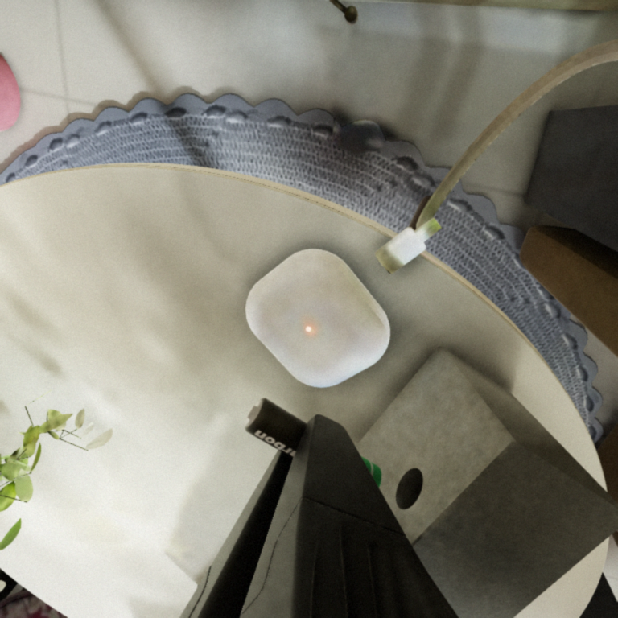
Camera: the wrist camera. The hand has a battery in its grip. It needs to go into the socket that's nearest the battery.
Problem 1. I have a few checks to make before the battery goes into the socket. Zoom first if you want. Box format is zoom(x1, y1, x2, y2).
zoom(240, 380, 440, 580)
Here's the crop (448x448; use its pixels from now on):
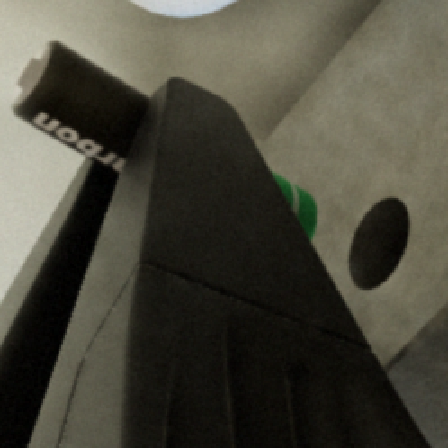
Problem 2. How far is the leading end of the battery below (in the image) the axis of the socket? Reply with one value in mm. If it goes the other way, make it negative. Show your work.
Leading end at (294, 229), socket at (378, 242)
Gap along the axis ≈ 12.5 mm
Pushed straight in, it lands at (368, 274)
Its miss has a component of 33.4 px down in the image
Scale that way ≈ 7.54 px/mm
Offset = 33.4 / 7.54 = 4.4 mm
Answer: 4.4
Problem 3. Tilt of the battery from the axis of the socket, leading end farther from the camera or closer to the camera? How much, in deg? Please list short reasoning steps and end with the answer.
If it were straight, the battery would be seen about 64° from end-on
It's seen about 55° from end-on
Its tail end leans 64 - 55 = 9° closer to the camera, so its leading end points farther from the camera
Answer: farther, 9 degrees
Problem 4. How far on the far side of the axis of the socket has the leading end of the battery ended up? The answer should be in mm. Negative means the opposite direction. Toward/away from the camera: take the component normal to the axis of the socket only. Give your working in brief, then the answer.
Leading end at (294, 229), socket at (378, 242)
Gap along the axis ≈ 12.5 mm
Pushed straight in, it lands at (368, 274)
Its miss has a component of 4.1 px closer to the camera
Scale that way ≈ 4.11 px/mm
Offset = 4.1 / 4.11 = 1.0 mm
Answer: -1.0
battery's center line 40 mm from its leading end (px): (52, 87)
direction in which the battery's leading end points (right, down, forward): [0.79, 0.56, 0.24]
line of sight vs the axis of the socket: 59 degrees
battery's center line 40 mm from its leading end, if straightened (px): (46, 78)
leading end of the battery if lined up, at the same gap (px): (306, 197)
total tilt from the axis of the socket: 8 degrees
